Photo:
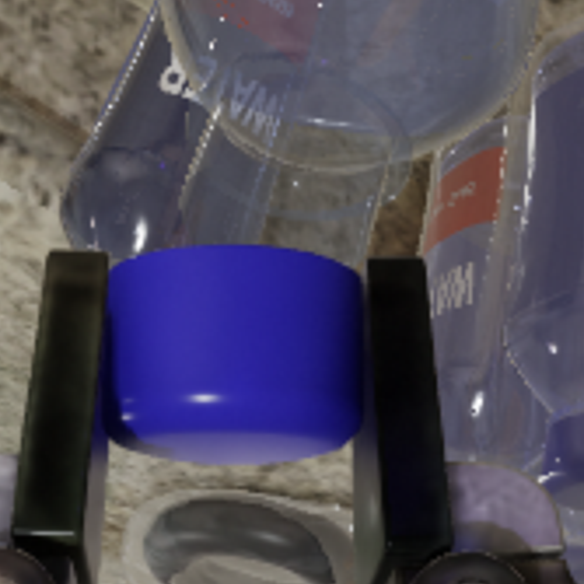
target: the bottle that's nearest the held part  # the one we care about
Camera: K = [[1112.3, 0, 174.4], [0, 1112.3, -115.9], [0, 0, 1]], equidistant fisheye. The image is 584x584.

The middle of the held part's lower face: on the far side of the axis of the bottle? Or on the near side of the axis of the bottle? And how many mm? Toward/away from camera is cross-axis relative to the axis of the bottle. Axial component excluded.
3.6 mm to the near side
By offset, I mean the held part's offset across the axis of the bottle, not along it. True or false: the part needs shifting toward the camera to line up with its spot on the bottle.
False
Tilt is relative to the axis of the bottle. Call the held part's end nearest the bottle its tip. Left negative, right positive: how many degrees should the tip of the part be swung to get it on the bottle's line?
16°
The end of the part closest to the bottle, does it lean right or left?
It leans left.
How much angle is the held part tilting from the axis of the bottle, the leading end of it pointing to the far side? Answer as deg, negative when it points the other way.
-13
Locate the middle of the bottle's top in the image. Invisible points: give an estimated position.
(270, 227)
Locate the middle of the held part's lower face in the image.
(232, 286)
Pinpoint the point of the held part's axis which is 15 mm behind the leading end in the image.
(230, 408)
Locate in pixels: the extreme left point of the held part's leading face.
(102, 280)
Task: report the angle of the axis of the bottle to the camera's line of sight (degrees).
55
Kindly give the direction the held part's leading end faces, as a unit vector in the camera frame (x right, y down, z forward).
[0.04, -0.78, 0.62]
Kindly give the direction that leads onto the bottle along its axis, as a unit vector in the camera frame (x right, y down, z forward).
[0.30, -0.57, 0.77]
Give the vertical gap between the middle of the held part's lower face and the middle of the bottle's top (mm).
12.7
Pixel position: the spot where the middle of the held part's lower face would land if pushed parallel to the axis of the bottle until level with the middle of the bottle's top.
(259, 206)
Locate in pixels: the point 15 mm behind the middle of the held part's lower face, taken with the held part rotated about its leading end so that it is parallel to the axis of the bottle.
(196, 392)
